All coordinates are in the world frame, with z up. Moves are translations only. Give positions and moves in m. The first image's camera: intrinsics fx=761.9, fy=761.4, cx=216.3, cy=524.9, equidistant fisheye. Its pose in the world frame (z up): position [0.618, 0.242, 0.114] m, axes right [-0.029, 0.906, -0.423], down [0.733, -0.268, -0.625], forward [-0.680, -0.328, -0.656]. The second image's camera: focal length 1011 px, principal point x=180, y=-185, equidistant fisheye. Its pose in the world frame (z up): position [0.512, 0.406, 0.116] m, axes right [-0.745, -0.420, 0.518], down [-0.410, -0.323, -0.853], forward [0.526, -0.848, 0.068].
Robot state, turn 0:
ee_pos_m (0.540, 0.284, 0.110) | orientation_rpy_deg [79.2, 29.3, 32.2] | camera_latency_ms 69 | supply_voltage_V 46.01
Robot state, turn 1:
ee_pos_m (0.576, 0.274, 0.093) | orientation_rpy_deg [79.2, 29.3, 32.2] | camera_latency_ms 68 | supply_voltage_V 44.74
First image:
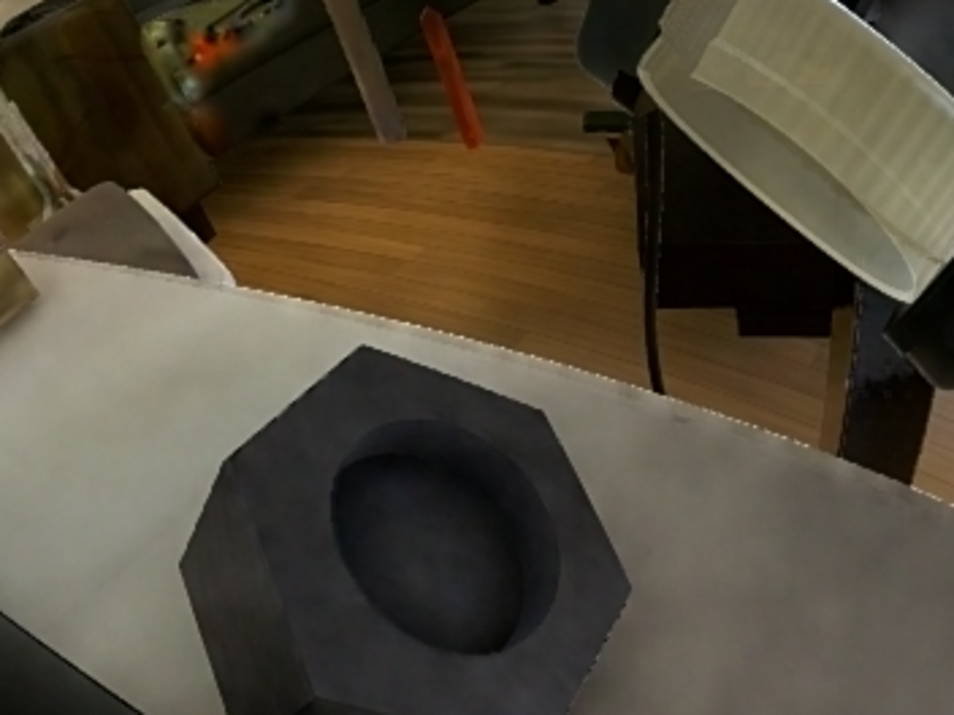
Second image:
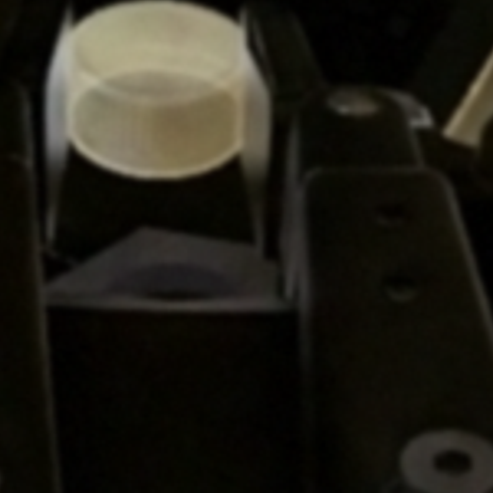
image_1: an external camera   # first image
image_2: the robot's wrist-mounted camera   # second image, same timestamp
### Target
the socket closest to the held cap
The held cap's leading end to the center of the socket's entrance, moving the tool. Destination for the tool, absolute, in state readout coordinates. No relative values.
(0.568, 0.240, 0.057)
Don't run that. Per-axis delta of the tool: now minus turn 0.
(0.036, -0.010, -0.017)
